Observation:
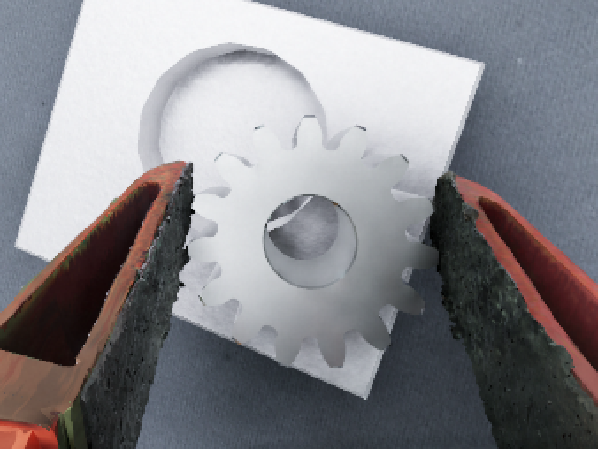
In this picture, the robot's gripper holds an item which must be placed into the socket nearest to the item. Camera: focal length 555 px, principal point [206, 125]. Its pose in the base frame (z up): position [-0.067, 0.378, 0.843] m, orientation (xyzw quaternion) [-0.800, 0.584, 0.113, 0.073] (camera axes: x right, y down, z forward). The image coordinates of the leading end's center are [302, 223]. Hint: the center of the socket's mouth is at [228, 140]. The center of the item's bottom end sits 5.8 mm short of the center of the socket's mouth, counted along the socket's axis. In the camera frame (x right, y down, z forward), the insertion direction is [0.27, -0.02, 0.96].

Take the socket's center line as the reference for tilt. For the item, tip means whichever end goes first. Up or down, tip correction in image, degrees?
Up 4.2°
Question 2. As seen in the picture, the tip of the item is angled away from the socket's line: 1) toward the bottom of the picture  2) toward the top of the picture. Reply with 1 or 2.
1
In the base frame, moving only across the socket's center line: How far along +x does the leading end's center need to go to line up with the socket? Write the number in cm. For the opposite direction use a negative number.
1.10
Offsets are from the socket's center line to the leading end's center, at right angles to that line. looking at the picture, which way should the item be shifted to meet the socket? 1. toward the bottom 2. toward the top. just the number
2
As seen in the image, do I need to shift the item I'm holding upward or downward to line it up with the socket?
upward
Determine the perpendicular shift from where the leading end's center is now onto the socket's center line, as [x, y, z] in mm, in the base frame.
[11.0, 21.8, 0.0]
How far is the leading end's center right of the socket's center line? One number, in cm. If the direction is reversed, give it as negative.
1.75
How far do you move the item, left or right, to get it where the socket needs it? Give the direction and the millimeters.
17.5 mm left
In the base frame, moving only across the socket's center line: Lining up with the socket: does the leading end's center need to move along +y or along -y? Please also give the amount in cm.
2.18 cm +y
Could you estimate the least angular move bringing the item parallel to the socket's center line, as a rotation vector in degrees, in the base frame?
[-7, -7, 0]
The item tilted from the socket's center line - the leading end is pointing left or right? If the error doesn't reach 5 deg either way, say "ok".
left
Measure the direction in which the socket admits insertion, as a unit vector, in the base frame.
[0.00, 0.00, -1.00]
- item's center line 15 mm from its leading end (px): [306, 233]
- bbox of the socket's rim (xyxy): [138, 43, 328, 238]
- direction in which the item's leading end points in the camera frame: [0.12, 0.06, 0.99]
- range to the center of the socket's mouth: 12.8 cm
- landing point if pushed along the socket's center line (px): [305, 218]
